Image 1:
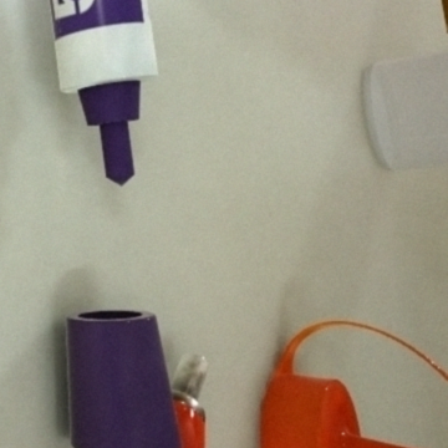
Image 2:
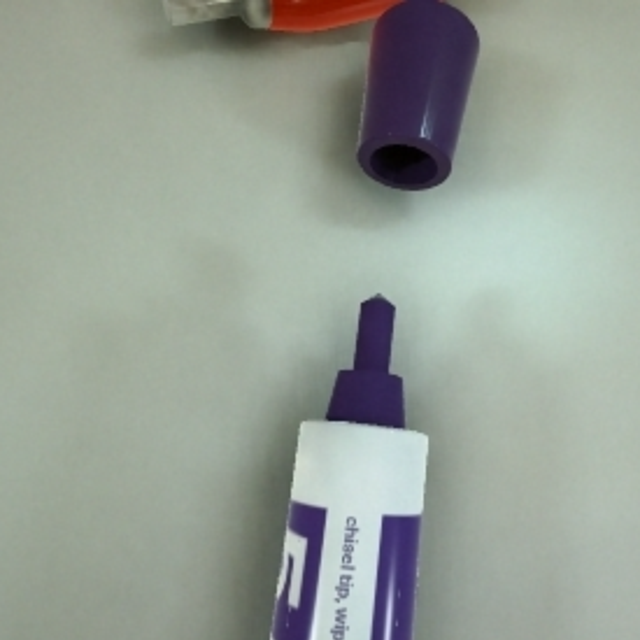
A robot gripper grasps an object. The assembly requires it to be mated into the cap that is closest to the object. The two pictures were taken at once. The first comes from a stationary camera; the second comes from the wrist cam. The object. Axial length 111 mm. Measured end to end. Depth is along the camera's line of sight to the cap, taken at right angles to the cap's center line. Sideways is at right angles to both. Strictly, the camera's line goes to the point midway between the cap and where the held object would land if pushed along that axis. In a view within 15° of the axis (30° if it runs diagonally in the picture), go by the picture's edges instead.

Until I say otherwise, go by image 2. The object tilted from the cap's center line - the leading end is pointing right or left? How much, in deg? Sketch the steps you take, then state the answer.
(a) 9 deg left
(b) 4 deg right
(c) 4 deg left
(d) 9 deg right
Leading end at (379, 292)
30 mm back along its center line: (355, 514)
If it were straight, that would be at (339, 512)
The difference has a component of 15.6 px right
At about 7.81 px/mm, that's 15.6 / 7.81 = 2.0 mm
Its tail end leans asin(2.0 / 30) = 4° that way, so its leading end points left
Answer: c

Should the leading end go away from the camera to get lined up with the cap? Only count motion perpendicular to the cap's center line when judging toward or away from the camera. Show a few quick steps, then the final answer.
Image 2: leading end at (379, 292), cap at (403, 166)
Image 1: leading end at (121, 186), cap at (109, 314)
Let g be the gap along the axis, d the offset away from image 2's camera, and s the offset to the right in image 2
s ≈ -0.2 mm
In image 2 it looks 17.3 mm out along the axis: 0.84 g + 0.54 d = 17.3
In image 1 it looks 4.8 mm across the axis (right is positive): -0.97 d - 0.25 s = 4.8
Solving: g = 23.7 mm, d = -4.9 mm
Answer: yes

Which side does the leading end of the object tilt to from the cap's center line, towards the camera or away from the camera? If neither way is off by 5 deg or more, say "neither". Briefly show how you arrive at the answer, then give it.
If it were straight, the object would be seen about 72° from end-on
It's seen about 71° from end-on
Its tail end leans 72 - 71 = 1° towards the camera, so its leading end points away from the camera
Answer: neither

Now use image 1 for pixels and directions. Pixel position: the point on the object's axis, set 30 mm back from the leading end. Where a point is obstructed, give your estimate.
(100, 27)

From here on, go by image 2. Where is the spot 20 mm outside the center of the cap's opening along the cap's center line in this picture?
(382, 280)

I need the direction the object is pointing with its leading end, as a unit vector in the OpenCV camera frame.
[0.11, -0.97, 0.24]

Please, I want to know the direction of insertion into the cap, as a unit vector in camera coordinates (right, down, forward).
[0.17, -0.96, 0.23]

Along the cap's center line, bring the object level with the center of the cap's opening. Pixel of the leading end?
(405, 148)

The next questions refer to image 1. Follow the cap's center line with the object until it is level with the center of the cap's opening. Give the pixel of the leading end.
(137, 315)

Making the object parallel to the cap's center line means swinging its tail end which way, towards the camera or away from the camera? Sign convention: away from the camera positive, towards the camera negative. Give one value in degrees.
4
